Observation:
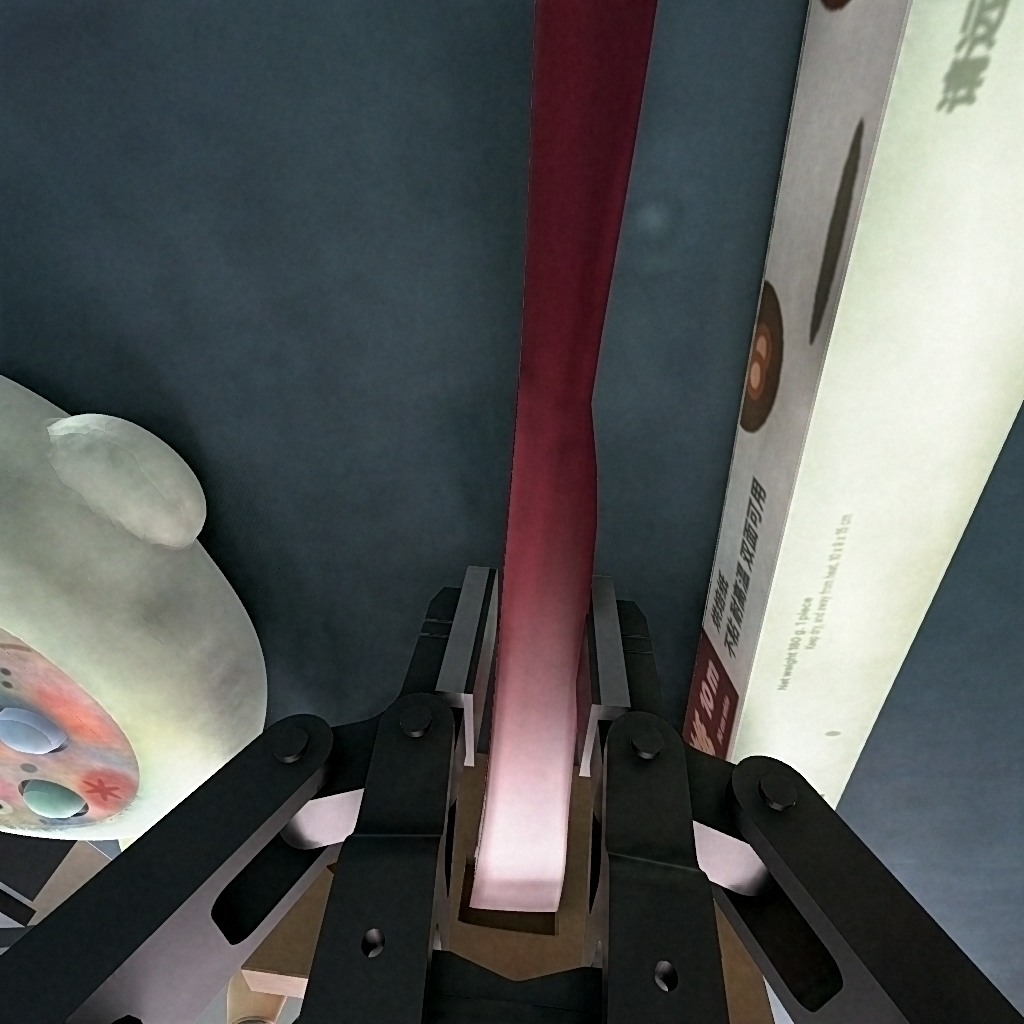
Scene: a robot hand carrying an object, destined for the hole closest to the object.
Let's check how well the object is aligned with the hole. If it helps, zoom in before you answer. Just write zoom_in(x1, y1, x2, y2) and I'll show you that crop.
zoom_in(310, 644, 690, 1024)
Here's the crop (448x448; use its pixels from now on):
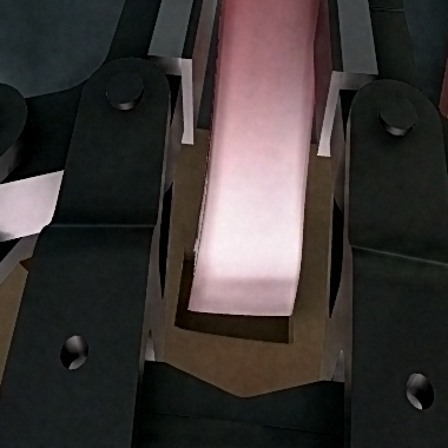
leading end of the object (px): (240, 280)
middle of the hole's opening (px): (236, 292)
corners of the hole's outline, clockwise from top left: (184, 244), (293, 259), (293, 346), (172, 329)
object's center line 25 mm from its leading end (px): (243, 243)
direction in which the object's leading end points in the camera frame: [-0.04, 0.84, 0.55]
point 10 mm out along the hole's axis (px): (239, 278)
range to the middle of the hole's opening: 24.8 cm
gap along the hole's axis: 4 mm
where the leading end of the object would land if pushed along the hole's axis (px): (239, 286)
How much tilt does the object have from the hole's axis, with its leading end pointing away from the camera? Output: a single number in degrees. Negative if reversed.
+1
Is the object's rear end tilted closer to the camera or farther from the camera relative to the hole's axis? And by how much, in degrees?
1° closer
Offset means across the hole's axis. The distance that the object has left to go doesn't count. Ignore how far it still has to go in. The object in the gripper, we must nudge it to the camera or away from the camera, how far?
To the camera, 2 mm.
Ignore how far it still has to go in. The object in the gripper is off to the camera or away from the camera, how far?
Away from the camera, 2 mm.
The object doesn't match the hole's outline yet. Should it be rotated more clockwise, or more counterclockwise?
It should be rotated more clockwise.
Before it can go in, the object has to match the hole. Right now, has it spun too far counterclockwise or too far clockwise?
counterclockwise
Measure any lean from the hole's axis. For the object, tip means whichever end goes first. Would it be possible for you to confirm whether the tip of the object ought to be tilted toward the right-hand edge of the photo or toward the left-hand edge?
It ought to be tilted toward the left-hand edge.
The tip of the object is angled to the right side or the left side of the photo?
It is angled to the right side.
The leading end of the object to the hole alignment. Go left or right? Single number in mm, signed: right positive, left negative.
-1
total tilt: 3°
